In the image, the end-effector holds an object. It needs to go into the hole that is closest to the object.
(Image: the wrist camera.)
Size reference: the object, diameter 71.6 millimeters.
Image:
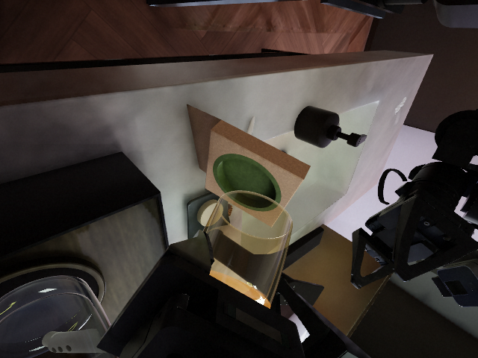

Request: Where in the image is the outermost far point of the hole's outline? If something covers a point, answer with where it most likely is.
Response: (236, 199)
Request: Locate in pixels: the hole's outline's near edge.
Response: (255, 165)
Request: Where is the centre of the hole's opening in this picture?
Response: (245, 184)
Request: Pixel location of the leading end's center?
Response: (253, 216)
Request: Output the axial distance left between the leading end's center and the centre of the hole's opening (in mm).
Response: 39 mm
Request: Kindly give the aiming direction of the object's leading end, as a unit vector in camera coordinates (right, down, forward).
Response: [0.33, -0.70, 0.64]
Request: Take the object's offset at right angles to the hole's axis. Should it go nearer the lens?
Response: No
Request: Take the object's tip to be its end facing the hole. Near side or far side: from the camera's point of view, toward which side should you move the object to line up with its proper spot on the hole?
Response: Far side
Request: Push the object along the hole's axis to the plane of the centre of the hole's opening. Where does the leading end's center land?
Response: (270, 187)
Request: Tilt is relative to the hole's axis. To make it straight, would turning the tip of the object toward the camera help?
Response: Yes
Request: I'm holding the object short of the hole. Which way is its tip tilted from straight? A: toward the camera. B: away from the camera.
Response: B
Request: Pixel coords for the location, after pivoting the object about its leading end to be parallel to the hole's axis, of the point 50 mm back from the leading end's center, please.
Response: (225, 263)
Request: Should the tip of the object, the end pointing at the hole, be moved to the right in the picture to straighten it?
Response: Yes
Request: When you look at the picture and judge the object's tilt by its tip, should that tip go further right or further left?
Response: The tip should go further right.
